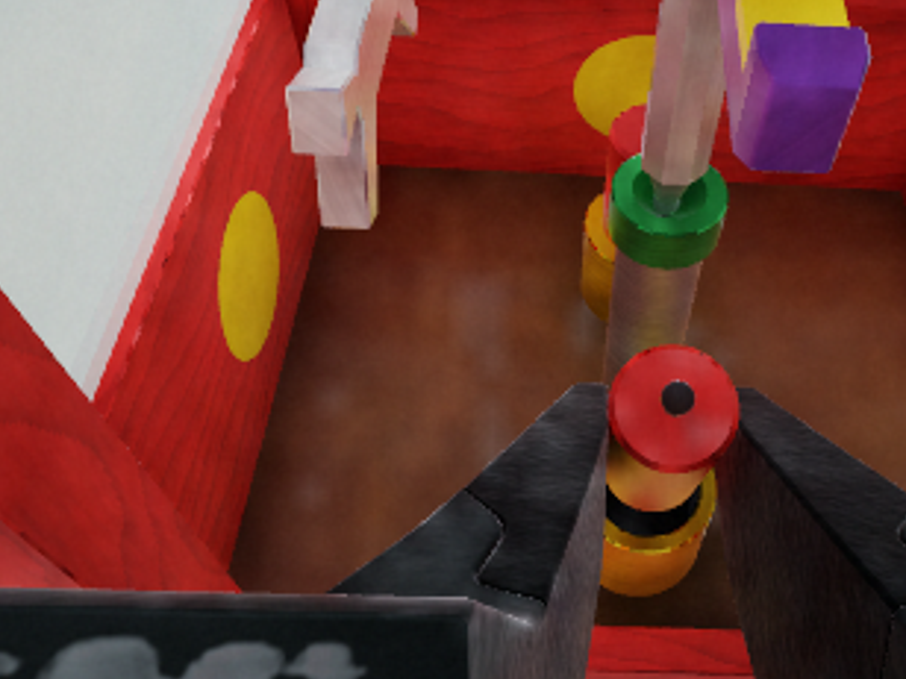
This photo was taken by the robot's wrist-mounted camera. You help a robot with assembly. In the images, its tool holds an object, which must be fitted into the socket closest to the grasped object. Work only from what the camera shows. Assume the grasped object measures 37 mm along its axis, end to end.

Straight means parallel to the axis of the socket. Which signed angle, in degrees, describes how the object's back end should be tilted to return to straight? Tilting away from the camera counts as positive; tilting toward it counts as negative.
+15°
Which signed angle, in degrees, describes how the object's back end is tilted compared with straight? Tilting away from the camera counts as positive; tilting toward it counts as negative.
-15°
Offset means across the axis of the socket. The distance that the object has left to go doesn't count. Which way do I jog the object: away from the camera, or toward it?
toward
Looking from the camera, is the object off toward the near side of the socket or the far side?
Far side
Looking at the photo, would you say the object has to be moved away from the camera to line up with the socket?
No
